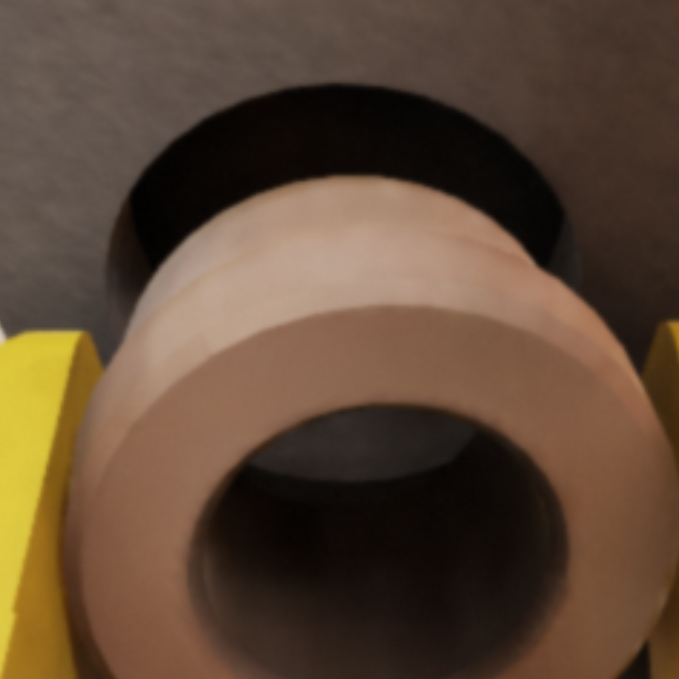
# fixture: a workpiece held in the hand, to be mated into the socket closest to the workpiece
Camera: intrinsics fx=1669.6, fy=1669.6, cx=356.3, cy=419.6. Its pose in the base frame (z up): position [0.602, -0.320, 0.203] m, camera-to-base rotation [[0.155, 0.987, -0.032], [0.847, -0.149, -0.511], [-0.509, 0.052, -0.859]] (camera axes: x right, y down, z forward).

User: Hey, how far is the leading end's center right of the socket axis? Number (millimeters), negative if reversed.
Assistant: 0.3
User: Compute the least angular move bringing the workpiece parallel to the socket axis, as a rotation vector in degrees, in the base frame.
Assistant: [6, 4, -7]
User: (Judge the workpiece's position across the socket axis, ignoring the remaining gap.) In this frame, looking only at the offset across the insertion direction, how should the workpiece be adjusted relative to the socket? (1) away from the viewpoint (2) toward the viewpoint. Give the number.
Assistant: 2
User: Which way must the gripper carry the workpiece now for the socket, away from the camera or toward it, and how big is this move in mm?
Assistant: Toward the camera, 1.8 mm.
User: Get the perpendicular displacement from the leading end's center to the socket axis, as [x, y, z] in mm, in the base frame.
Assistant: [-1.4, 0.6, 1.0]
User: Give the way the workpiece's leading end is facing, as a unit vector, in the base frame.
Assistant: [-0.54, -0.44, -0.71]
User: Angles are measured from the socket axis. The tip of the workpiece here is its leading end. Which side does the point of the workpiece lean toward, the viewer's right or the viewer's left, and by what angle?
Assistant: The viewer's left, 6°
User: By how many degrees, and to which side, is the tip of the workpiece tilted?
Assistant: 6° to the left
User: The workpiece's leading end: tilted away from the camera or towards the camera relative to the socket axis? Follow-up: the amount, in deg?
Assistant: 8 deg away
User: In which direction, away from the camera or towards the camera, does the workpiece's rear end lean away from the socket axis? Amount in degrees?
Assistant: 8 deg towards
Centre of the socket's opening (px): (343, 300)
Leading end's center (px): (344, 377)
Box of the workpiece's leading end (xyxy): [119, 168, 562, 559]
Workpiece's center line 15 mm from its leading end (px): (366, 500)
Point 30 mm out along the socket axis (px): (330, 608)
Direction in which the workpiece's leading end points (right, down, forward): [-0.10, -0.50, 0.86]
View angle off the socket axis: 34 deg
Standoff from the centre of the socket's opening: 6.5 mm
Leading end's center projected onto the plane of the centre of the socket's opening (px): (346, 321)
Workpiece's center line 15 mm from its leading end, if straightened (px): (338, 528)
